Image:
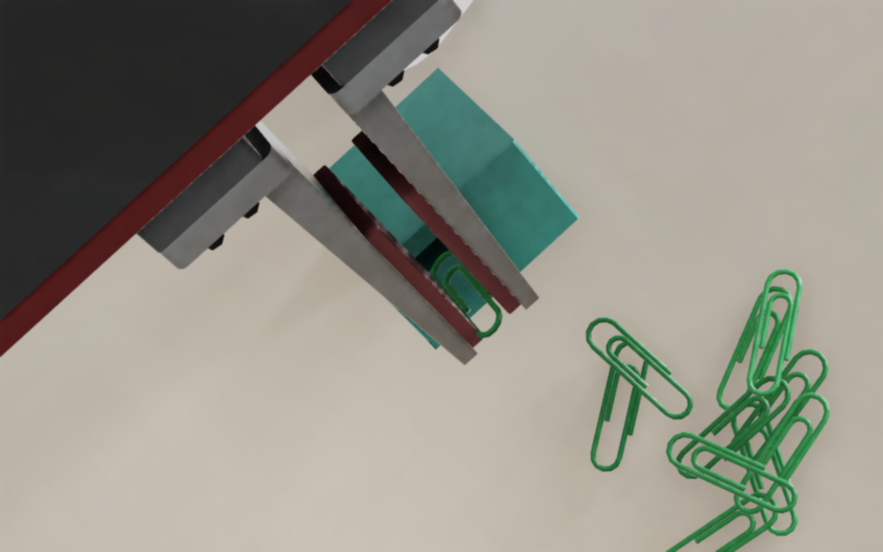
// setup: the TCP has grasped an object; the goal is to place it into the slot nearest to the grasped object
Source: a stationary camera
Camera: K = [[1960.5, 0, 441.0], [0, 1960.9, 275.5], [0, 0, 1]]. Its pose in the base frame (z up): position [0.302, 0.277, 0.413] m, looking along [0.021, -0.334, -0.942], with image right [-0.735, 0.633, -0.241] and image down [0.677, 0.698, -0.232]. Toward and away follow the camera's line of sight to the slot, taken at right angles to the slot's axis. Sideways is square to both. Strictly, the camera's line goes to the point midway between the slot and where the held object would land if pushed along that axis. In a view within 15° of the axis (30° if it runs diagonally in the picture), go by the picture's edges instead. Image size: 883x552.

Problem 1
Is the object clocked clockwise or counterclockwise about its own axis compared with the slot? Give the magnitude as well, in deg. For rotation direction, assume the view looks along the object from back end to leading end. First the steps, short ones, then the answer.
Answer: Across its leading end, its midline runs from (429, 270) to (447, 247)
Matched to the slot, that would run from (427, 269) to (449, 249)
So it's rolled about 10° counterclockwise
Answer: Counterclockwise, 10°
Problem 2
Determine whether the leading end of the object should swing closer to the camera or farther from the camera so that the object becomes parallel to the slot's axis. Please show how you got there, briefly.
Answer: If it were straight, the object would be seen about 37° from end-on
It's seen about 36° from end-on
Its back end leans 37 - 36 = 1° closer to the camera, so its leading end points farther from the camera
Answer: Closer
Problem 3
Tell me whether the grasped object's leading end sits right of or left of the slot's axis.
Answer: Right
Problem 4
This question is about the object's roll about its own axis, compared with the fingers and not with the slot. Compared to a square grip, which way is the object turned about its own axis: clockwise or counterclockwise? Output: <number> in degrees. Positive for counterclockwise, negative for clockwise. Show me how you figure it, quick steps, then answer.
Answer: Across its leading end, its midline runs from (429, 270) to (447, 247)
Square in the fingers, that would run from (427, 269) to (449, 249)
So it's rolled about 10° counterclockwise
Answer: 10
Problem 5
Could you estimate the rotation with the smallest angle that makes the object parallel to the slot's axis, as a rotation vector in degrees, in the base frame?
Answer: [-2, 0, 0]
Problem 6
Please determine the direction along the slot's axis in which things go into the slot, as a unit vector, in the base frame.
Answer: [0.00, -0.84, -0.54]
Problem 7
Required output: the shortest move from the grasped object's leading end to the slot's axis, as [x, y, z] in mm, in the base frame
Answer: [2.1, 0.0, 0.0]
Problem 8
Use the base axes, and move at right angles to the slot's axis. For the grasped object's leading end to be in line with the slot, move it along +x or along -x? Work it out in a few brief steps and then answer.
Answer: Move right ≈ -2.1 mm, along [-1.00, 0.02, -0.03]
Move farther from the camera ≈ 0.1 mm, along [0.03, 0.54, -0.84]
x: -2.1 × -1.0 + 0.1 × 0.03 = 2.1 mm
Answer: +x
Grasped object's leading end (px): (438, 259)
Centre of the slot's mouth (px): (426, 260)
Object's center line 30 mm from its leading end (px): (497, 328)
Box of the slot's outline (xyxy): [398, 234, 454, 287]
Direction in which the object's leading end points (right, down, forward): [-0.38, -0.45, 0.81]
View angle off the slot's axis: 37°
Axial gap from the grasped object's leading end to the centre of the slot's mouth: 2.4 mm
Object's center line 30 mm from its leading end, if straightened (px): (500, 330)
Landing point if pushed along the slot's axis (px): (433, 253)
